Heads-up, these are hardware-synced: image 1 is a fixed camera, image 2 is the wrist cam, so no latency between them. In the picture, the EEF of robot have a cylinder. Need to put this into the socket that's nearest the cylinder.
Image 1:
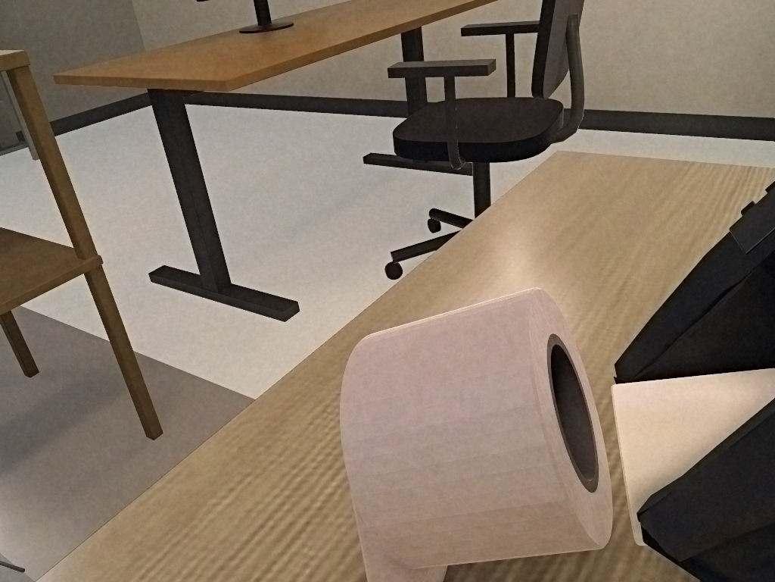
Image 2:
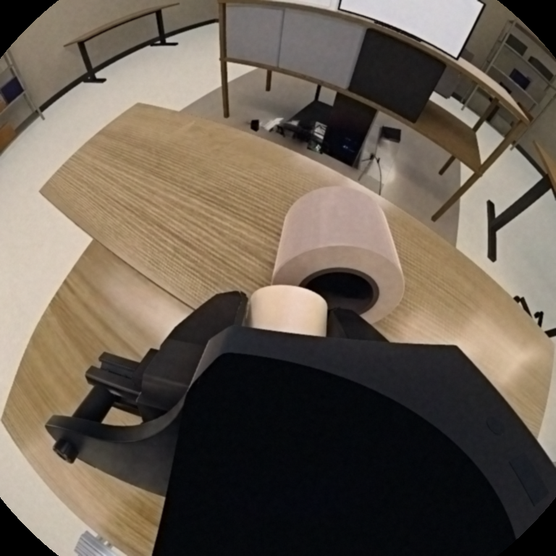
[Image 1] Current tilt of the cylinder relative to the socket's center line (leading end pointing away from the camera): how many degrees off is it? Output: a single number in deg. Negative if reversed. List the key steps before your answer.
Leading end at (623, 462)
10 mm back along its center line: (680, 458)
If it were straight, that would be at (679, 453)
The difference has a component of 0.7 px farther from the camera
At about 0.51 px/mm, that's 0.7 / 0.51 = 1.4 mm
Its back end leans asin(1.4 / 10) = 8° that way, so its leading end points closer to the camera
So: -8

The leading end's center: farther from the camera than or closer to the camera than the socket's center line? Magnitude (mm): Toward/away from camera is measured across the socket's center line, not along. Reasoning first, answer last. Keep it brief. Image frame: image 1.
Image 1: leading end at (623, 462), socket at (573, 410)
Image 2: leading end at (288, 304), socket at (337, 296)
Let g be the gap along the axis, d the offset away from image 1's camera, and s the offset downward in image 1
s ≈ 11.7 mm
In image 1 it looks 6.3 mm out along the axis: 0.98 g + 0.2 d - 0.01 s = 6.3
In image 2 it looks -18.4 mm across the axis (right is positive): 0.49 d - 0.87 s = -18.4
Solving: g = 10.0 mm, d = -16.8 mm
So: Closer, 16.8 mm

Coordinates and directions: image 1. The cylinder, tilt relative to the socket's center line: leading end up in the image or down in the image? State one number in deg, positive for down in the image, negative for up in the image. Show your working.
Leading end at (623, 462)
10 mm back along its center line: (680, 458)
If it were straight, that would be at (679, 453)
The difference has a component of 5.8 px down in the image
At about 5.83 px/mm, that's 5.8 / 5.83 = 1.0 mm
Its back end leans asin(1.0 / 10) = 6° that way, so its leading end points up in the image
So: -6
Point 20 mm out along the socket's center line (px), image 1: (668, 391)
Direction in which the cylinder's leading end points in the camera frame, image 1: [-0.93, 0.15, 0.32]
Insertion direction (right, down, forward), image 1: [-0.87, 0.27, 0.41]
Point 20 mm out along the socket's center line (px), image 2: (338, 339)
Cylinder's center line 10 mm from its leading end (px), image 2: (285, 329)
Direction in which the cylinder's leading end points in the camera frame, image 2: [0.13, -0.84, 0.53]
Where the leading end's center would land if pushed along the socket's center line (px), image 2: (291, 284)
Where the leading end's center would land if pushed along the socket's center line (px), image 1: (570, 470)
